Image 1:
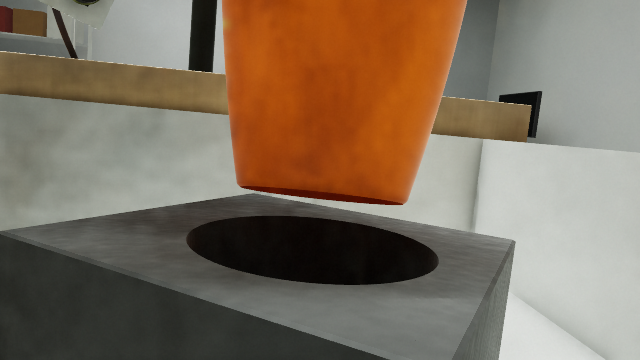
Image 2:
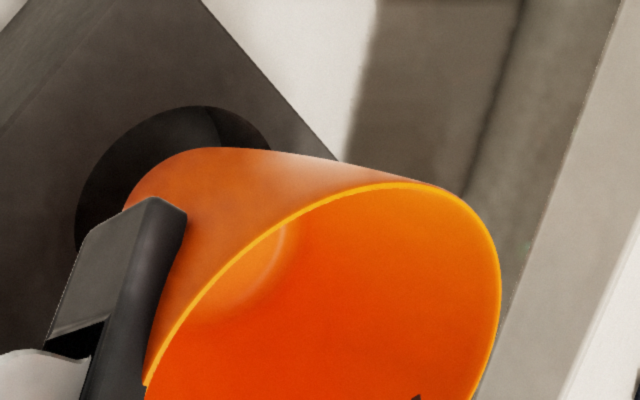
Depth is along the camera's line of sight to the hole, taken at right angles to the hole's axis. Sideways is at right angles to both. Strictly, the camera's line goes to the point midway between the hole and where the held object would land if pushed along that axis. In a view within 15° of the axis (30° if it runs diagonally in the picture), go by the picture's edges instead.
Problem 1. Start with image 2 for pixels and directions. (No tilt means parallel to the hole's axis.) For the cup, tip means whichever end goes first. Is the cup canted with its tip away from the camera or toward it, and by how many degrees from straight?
Tip away from the camera, 10.2°
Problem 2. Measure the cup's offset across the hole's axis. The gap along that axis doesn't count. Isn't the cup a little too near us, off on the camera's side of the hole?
Yes
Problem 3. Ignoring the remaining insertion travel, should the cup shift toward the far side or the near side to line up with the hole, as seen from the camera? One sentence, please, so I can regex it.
It should shift toward the far side.
